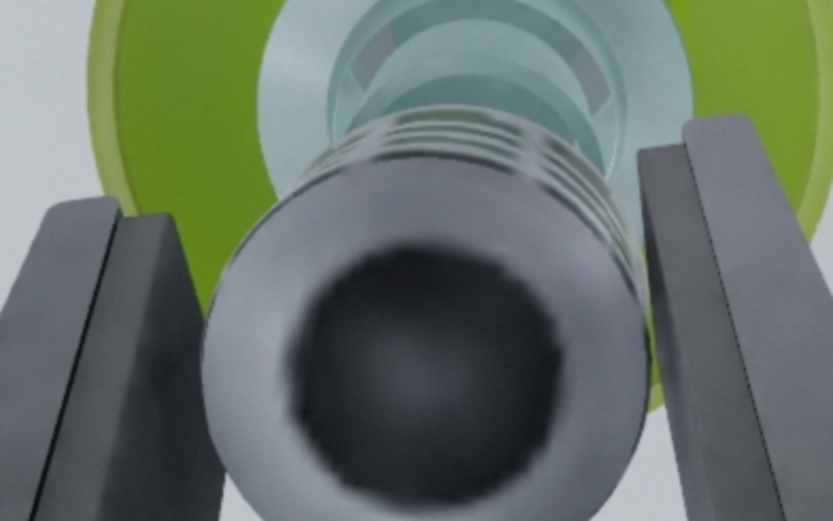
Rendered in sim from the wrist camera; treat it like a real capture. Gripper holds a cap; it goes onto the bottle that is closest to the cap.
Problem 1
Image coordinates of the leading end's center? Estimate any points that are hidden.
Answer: (453, 299)
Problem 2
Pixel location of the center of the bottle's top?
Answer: (470, 188)
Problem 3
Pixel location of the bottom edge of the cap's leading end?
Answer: (457, 487)
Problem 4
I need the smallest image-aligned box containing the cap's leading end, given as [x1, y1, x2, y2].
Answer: [256, 105, 646, 486]
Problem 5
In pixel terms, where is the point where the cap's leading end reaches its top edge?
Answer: (448, 104)
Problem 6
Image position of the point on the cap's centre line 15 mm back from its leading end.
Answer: (437, 346)
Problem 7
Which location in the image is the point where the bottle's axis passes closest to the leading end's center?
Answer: (469, 213)
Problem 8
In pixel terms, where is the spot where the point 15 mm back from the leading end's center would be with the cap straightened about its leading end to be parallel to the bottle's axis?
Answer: (446, 371)
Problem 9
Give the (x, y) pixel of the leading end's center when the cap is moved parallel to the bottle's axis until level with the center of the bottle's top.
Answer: (455, 269)
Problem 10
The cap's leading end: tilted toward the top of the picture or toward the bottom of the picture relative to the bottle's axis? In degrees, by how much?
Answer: Down, 6 degrees
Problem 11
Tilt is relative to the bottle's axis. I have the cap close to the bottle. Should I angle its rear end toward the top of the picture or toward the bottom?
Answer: Bottom
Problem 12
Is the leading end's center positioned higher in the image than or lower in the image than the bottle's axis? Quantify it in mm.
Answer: Lower, 6.2 mm
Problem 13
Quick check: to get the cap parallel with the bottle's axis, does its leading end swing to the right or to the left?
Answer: Left
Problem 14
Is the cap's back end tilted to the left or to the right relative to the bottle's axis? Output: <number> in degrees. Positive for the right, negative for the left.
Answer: -2
